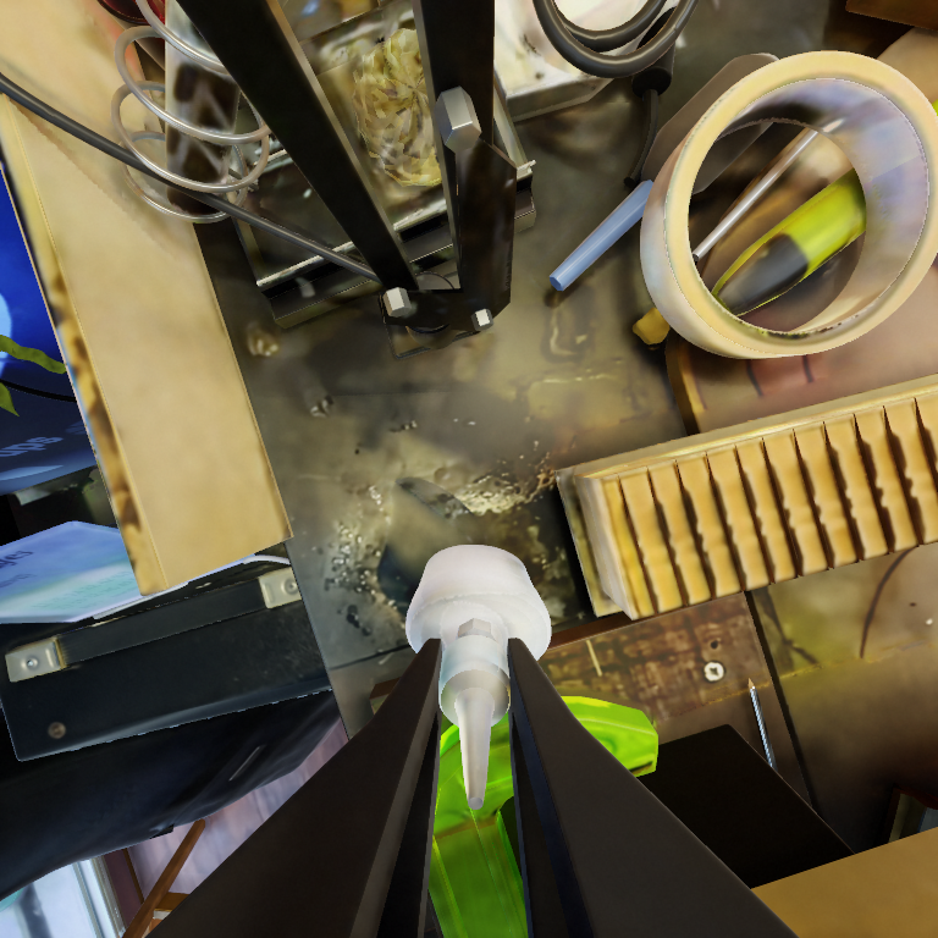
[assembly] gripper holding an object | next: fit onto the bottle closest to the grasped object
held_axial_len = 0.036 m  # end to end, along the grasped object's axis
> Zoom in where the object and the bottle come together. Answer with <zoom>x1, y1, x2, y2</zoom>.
<zoom>310, 550, 620, 860</zoom>
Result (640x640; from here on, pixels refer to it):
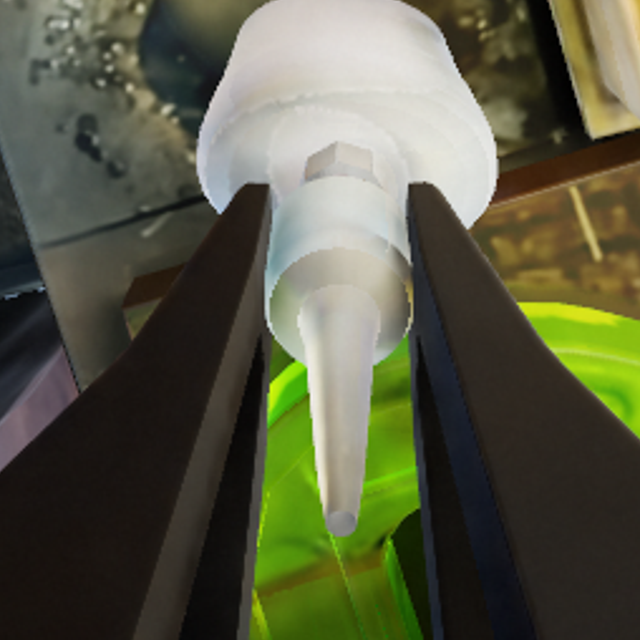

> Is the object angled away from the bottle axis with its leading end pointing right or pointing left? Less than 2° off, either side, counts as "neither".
neither

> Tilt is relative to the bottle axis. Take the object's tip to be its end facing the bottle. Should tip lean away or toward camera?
away

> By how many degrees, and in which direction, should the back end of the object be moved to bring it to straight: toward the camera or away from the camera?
9.9°, toward the camera

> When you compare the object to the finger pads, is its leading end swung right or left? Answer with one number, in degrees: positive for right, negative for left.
-0.4

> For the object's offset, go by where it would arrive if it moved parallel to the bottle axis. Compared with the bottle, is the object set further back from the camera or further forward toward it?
Further forward

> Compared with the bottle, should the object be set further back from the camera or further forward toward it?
Further back

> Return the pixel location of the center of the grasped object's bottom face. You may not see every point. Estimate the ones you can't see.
(338, 241)

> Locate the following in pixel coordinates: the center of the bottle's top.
(342, 208)

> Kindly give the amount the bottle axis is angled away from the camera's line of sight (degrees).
22.8°

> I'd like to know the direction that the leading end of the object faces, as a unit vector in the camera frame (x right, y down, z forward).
[0.01, -0.19, 0.98]

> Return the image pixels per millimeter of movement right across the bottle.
7.7

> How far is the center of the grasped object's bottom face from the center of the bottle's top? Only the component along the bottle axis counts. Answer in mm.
16 mm

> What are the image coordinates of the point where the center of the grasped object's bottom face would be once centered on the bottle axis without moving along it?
(342, 265)

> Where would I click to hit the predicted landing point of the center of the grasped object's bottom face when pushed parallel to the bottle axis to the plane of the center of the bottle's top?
(339, 188)
